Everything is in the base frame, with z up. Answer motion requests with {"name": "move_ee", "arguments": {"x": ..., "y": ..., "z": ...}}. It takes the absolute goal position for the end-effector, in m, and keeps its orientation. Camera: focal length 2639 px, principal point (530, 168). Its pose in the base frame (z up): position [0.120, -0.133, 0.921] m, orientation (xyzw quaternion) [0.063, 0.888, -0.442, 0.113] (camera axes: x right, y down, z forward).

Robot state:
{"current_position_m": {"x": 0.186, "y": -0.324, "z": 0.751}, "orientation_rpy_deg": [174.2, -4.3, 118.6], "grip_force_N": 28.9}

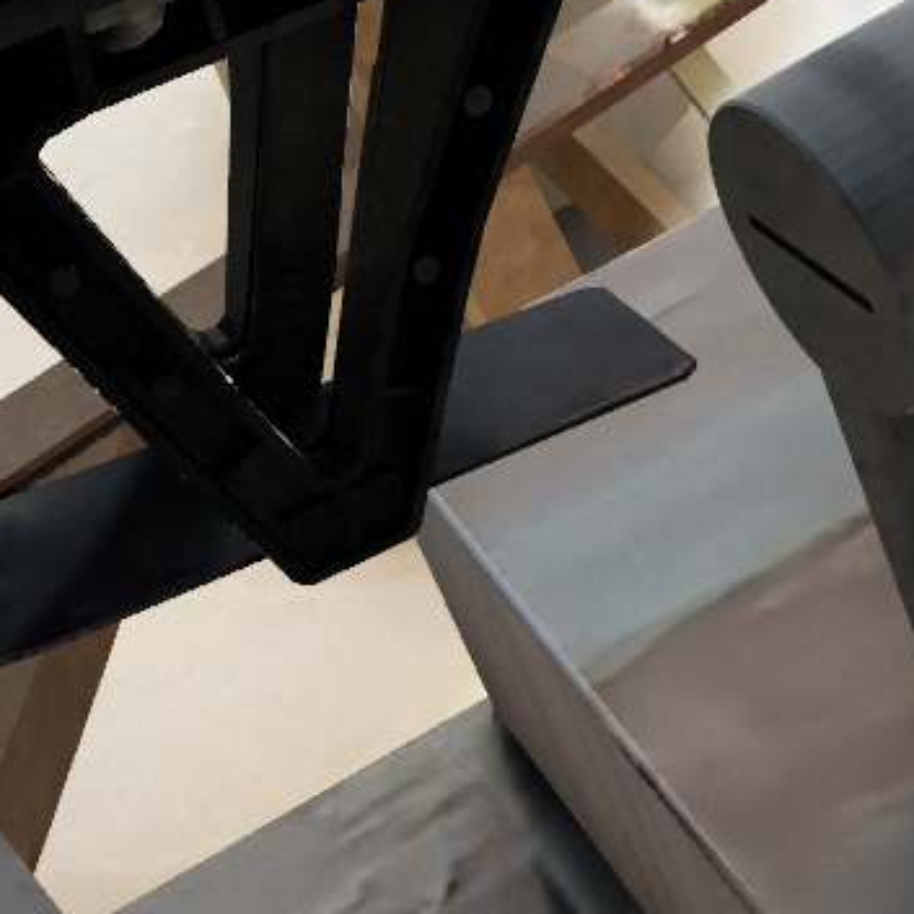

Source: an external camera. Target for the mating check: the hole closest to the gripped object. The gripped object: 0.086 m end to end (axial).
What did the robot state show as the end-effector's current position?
{"x": 0.186, "y": -0.324, "z": 0.751}
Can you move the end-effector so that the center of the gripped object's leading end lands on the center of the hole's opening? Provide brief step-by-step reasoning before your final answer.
Now at {"x": 0.186, "y": -0.324, "z": 0.751}
Move by {"x": -0.017, "y": -0.009, "z": -0.004}
x: 0.186 - 0.017 = 0.169
y: -0.324 - 0.009 = -0.333
z: 0.751 - 0.004 = 0.747
So: {"name": "move_ee", "arguments": {"x": 0.169, "y": -0.333, "z": 0.747}}
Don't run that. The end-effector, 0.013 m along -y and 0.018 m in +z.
{"name": "move_ee", "arguments": {"x": 0.186, "y": -0.337, "z": 0.769}}
